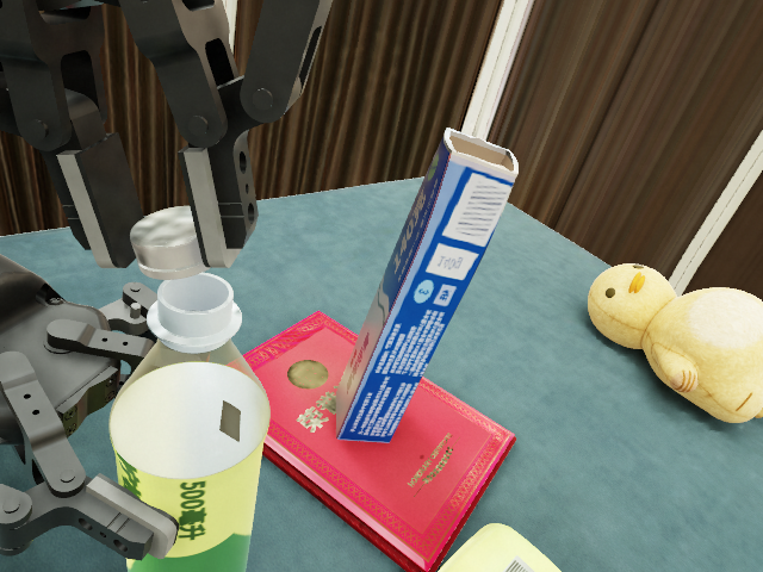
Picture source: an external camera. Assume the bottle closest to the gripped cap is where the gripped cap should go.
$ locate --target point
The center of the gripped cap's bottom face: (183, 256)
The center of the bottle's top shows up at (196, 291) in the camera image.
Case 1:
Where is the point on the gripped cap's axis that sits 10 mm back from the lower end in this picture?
(175, 230)
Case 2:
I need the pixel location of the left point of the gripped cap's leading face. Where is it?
(139, 264)
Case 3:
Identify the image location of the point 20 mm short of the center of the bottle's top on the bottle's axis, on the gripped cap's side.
(197, 242)
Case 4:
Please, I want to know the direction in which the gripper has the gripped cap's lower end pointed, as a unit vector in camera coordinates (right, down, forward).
[0.05, 0.81, 0.58]
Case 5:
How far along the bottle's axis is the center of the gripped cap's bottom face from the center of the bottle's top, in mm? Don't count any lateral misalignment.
12.6 mm
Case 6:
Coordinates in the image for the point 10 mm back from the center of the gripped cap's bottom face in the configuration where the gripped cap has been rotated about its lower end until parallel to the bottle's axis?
(183, 230)
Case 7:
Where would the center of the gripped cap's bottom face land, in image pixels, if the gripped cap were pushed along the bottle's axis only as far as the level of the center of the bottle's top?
(183, 286)
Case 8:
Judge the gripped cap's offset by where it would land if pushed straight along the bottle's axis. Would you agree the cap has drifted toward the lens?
No
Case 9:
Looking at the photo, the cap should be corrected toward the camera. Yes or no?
Yes
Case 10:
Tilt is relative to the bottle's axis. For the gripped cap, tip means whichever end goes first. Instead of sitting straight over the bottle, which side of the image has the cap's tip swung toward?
Right
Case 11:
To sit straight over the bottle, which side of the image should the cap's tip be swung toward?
Left
